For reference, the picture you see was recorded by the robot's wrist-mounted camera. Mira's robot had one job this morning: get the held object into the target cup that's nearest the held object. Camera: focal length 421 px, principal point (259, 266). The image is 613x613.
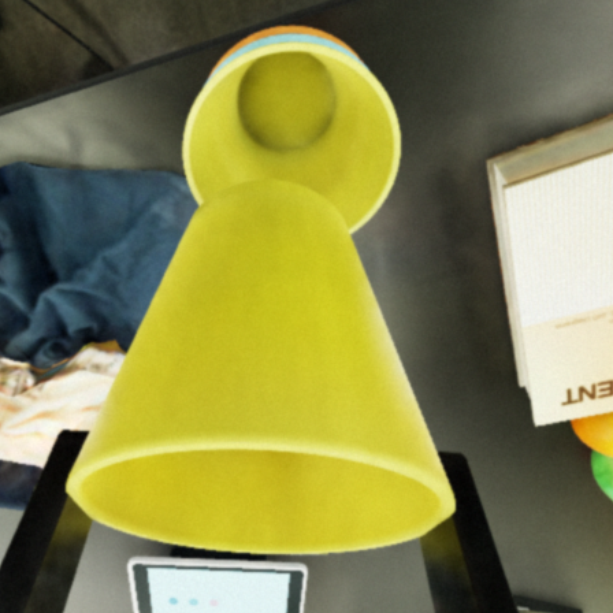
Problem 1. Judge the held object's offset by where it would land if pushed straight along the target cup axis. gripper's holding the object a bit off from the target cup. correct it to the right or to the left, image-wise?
to the right

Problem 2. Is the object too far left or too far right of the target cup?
left

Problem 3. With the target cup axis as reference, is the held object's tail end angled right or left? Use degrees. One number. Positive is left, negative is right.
1

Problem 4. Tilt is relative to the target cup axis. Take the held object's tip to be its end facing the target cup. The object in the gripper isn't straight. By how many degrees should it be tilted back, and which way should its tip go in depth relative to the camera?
10°, tip away from the camera

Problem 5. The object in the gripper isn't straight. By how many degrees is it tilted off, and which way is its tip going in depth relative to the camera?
10°, tip toward the camera

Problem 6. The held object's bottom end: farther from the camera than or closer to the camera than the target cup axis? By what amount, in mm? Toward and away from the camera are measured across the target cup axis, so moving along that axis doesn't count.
20 mm farther

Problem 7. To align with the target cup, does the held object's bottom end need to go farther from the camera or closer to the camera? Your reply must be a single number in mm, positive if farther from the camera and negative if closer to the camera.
-20

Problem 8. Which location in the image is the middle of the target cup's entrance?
(290, 163)

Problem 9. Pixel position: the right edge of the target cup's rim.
(393, 161)

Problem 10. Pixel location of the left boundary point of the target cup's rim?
(189, 165)

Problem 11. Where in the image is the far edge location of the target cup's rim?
(289, 248)

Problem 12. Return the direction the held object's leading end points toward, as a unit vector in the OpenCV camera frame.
[0.04, -0.72, 0.69]

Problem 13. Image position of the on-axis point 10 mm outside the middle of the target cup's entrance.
(291, 175)

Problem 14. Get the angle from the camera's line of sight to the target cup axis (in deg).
23

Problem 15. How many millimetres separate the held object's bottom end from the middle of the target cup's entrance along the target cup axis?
23 mm

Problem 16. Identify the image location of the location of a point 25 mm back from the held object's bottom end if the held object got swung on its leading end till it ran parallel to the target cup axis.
(265, 289)

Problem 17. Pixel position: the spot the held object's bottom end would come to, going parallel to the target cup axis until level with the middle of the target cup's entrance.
(268, 212)

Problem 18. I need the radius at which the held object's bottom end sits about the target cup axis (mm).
22
